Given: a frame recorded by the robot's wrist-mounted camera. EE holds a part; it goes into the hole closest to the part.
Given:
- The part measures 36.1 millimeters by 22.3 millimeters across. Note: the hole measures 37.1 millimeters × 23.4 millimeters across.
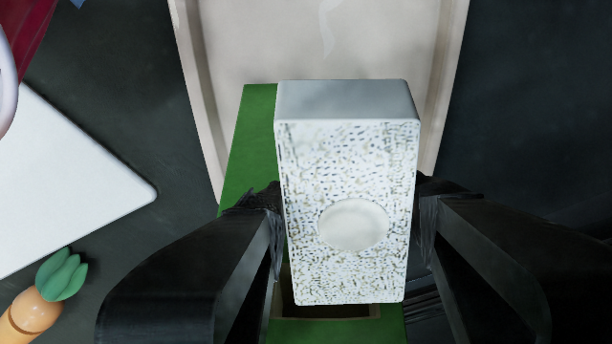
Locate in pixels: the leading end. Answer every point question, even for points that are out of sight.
[347, 278]
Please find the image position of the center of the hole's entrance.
[324, 290]
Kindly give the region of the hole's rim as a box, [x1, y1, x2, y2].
[272, 263, 376, 318]
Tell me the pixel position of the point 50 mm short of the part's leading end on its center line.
[345, 165]
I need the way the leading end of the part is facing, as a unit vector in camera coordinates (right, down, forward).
[0.06, 0.79, 0.62]
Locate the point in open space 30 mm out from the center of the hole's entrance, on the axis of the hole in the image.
[322, 240]
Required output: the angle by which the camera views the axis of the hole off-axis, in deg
32°
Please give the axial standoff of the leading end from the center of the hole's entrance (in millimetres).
13.2 mm
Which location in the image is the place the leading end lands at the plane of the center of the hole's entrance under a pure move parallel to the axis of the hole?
[346, 299]
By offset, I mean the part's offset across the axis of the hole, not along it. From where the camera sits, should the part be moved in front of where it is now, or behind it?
behind
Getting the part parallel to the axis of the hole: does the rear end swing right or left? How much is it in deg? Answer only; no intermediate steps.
Right, 1°
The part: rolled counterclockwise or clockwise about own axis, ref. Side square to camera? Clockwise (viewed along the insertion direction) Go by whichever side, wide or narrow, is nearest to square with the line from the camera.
Counterclockwise
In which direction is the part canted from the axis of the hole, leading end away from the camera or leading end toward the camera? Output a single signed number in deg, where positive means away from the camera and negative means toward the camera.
-6
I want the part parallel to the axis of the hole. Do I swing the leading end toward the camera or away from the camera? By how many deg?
Away, 6°
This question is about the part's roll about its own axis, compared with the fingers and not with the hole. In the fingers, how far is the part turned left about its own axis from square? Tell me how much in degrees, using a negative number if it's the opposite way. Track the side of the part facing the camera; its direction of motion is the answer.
1
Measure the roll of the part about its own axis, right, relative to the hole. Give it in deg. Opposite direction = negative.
1
